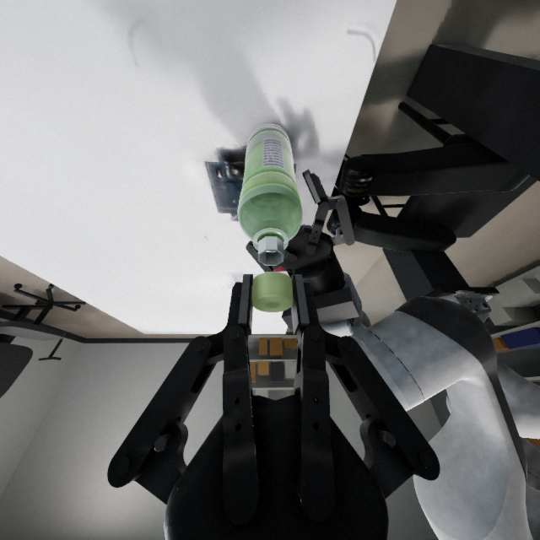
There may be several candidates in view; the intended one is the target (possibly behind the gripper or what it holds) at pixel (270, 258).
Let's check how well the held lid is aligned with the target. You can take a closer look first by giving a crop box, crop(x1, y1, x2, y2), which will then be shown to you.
crop(230, 220, 330, 320)
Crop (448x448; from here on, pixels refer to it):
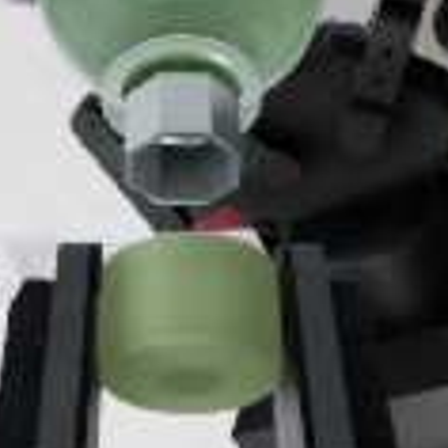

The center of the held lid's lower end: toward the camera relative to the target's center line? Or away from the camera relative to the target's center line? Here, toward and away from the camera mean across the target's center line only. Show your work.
Leading end at [188, 280], target at [182, 170]
Gap along the axis ≈ 28.6 mm
Pushed straight on, it lands at [186, 147]
Its miss has a component of 22.7 px toward the camera
Scale that way ≈ 3.38 px/mm
Offset = 22.7 / 3.38 = 6.7 mm
Answer: toward

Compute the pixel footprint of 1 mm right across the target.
5.2

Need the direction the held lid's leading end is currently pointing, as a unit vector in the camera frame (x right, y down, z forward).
[0.00, -0.82, 0.57]
